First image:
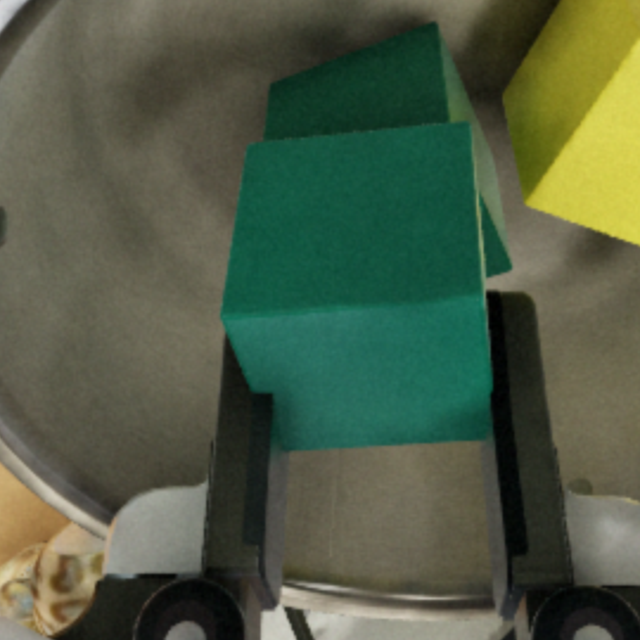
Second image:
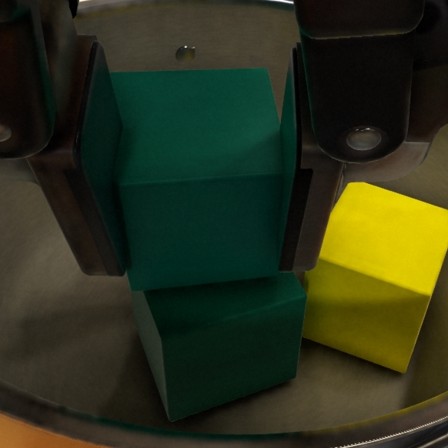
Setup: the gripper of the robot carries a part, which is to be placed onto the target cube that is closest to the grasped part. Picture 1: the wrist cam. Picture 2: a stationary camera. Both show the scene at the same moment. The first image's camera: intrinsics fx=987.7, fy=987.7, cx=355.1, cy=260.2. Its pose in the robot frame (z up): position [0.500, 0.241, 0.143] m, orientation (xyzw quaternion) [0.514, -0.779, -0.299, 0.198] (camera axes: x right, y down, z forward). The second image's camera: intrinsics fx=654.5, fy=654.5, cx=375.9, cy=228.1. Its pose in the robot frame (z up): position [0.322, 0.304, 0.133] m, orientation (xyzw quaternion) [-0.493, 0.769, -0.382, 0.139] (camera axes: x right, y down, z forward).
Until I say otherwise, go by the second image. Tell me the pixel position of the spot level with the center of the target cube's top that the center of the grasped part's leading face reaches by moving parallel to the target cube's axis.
(204, 239)
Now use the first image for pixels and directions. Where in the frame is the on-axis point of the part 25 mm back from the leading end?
(369, 354)
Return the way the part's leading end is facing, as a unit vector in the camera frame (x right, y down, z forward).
[0.03, -0.75, 0.67]
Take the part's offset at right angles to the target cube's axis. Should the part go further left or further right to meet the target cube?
right
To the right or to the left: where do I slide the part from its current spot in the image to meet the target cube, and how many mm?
To the right, 2.2 mm
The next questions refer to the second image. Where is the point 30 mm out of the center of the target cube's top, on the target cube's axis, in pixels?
(213, 145)
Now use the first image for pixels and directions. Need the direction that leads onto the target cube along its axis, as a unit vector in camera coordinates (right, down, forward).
[0.00, -0.67, 0.74]
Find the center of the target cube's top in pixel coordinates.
(388, 233)
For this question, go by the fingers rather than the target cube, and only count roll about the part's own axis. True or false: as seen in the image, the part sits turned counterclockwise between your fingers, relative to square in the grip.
True
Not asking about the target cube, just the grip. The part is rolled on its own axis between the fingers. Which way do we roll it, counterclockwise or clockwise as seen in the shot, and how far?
Clockwise, 7°
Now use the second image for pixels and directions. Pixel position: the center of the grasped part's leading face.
(204, 227)
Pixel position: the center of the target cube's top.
(213, 264)
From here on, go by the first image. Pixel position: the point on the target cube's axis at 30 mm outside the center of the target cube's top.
(395, 390)
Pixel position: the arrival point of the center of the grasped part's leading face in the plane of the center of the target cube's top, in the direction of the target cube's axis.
(372, 195)
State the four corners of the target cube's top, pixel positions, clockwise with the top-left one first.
(253, 192), (450, 123), (515, 272), (337, 325)
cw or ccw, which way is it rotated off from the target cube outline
cw
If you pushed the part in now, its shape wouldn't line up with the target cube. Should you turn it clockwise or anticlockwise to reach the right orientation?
Turn it anticlockwise.
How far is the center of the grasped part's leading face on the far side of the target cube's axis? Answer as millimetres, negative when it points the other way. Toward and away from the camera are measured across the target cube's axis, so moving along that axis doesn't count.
-7.3
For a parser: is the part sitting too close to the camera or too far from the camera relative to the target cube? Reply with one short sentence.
It is too close to the camera.
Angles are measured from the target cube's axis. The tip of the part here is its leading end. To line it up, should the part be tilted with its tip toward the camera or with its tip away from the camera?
Tilt it 6° with its tip away from the camera.
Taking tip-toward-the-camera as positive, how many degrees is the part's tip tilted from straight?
6 degrees
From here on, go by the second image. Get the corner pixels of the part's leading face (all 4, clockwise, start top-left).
(129, 182), (265, 173), (285, 276), (130, 293)
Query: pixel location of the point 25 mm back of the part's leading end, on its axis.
(196, 137)
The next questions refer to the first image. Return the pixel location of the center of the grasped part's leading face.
(373, 209)
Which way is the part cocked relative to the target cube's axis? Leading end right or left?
right
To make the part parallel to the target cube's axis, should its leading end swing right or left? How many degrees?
left, 2 degrees
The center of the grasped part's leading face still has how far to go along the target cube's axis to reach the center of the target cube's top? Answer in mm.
3.3 mm
